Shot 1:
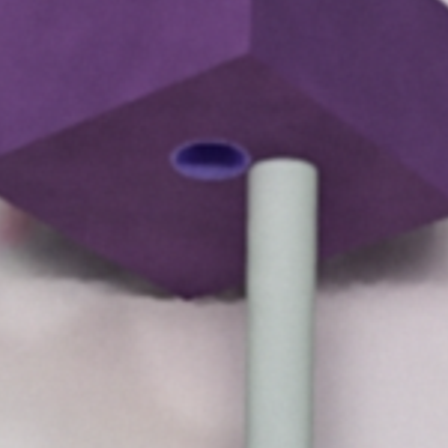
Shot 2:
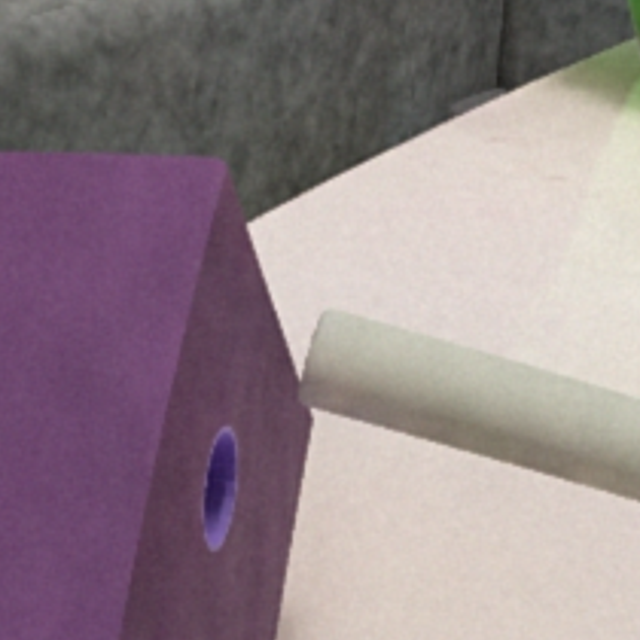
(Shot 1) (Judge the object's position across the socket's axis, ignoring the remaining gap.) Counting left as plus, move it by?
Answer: 9 mm

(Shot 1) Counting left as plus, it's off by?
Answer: -9 mm

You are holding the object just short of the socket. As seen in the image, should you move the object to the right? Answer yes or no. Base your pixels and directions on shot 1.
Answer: No

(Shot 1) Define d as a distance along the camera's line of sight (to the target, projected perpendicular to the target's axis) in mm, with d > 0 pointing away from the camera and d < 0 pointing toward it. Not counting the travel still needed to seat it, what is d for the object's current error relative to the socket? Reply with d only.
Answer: -8

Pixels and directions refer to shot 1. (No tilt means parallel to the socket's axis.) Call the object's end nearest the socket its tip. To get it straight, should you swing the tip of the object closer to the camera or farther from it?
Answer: farther
